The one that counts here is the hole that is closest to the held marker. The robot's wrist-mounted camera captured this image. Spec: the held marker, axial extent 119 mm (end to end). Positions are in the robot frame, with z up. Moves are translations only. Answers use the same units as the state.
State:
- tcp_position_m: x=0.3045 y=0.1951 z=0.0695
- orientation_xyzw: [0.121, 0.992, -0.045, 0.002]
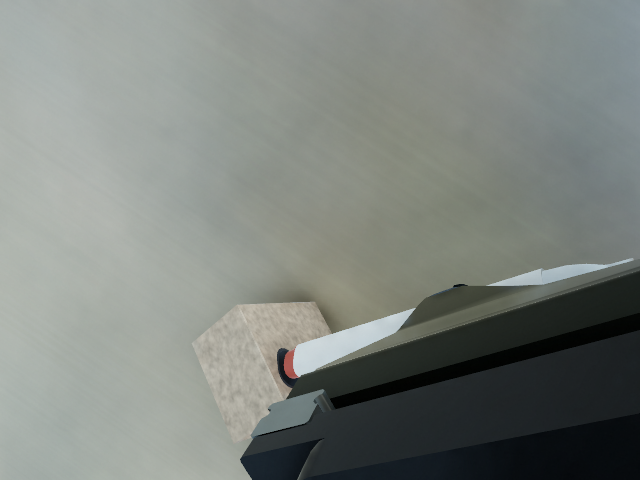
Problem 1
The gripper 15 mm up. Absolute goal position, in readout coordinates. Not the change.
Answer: x=0.3045 y=0.1951 z=0.0845
